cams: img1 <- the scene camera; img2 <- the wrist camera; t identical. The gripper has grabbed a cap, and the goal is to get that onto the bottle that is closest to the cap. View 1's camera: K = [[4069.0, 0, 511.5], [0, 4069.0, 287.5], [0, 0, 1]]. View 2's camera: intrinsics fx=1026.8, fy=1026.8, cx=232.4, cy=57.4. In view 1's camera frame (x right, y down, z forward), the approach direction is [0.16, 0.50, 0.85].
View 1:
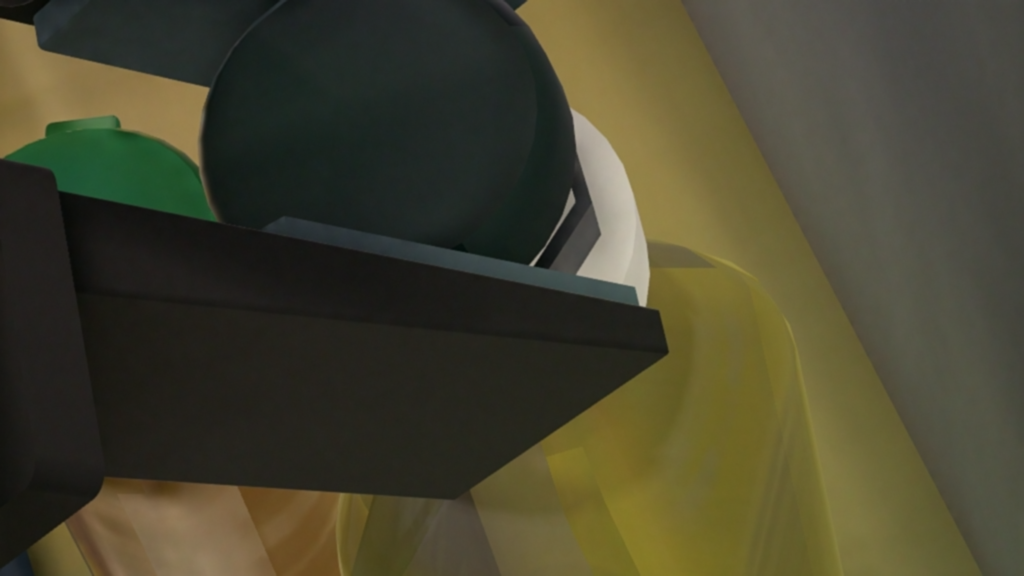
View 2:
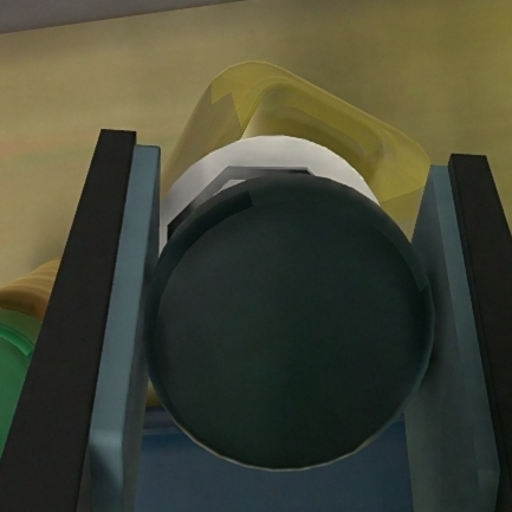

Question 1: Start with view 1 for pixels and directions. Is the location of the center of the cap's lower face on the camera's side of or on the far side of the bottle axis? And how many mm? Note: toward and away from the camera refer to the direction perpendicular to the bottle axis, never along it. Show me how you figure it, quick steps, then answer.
Leading end at (396,164), bottle at (444,196)
Gap along the axis ≈ 11.6 mm
Pushed straight on, it lands at (420,232)
Its miss has a component of 26.3 px towards the camera
Scale that way ≈ 9.36 px/mm
Offset = 26.3 / 9.36 = 2.8 mm
Answer: Camera's side, 2.8 mm
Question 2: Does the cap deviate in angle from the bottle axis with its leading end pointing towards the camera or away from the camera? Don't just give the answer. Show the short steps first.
If it were straight, the cap would be seen about 34° from end-on
It's seen about 29° from end-on
Its tail end leans 34 - 29 = 5° towards the camera, so its leading end points away from the camera
Answer: Away
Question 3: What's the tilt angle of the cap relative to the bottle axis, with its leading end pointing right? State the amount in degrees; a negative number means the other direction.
5
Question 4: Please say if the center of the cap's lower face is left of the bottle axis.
Yes
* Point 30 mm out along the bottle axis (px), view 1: (381,10)
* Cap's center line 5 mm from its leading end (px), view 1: (382,139)
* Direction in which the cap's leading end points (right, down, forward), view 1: [0.21, 0.40, 0.89]
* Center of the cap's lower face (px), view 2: (284,310)
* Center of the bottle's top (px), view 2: (264,268)
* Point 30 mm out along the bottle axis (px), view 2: (248,315)
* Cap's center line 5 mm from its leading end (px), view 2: (287,322)
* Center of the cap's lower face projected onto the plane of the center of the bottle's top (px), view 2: (288,292)
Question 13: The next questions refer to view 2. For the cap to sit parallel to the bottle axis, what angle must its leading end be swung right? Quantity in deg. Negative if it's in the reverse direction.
5
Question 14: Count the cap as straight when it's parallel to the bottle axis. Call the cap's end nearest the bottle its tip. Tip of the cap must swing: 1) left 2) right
2
